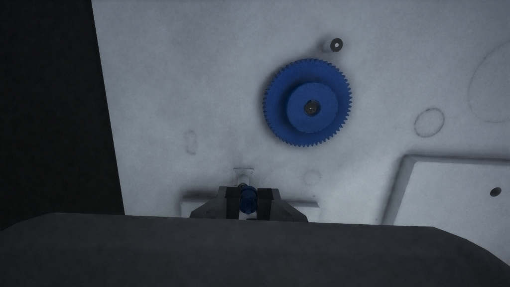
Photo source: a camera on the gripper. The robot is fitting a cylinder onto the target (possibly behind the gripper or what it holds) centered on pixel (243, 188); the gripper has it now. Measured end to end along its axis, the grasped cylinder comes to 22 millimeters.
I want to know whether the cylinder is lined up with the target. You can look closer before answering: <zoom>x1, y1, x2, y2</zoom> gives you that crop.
<zoom>200, 140, 300, 240</zoom>
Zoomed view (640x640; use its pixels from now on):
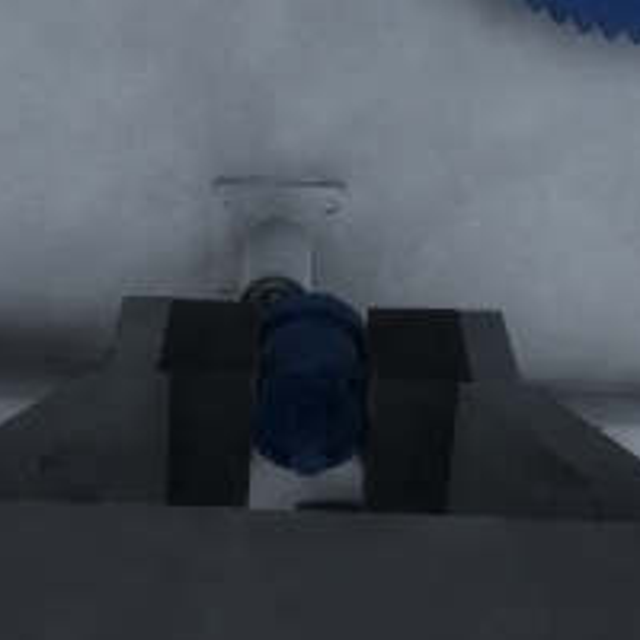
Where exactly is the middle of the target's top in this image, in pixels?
(275, 308)
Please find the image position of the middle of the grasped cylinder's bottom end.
(307, 344)
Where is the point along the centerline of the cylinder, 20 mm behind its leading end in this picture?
(307, 449)
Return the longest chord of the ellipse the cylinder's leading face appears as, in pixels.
125 px
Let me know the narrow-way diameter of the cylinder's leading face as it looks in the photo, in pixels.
107 px
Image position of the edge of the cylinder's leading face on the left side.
(245, 343)
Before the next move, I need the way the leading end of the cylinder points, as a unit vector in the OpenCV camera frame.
[-0.03, -0.31, 0.95]
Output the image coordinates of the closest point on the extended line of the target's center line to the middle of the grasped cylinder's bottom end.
(274, 330)
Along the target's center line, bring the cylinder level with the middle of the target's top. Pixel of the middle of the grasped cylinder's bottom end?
(308, 322)
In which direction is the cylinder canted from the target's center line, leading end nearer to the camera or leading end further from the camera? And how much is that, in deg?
further, 1 deg
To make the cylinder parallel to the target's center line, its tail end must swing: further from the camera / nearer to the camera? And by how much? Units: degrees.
further, 1 deg
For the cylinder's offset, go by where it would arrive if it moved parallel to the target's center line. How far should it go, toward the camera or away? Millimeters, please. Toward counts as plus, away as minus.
+1.9 mm
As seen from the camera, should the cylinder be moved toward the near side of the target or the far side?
near
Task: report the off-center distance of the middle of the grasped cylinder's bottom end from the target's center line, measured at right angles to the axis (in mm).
4.3 mm
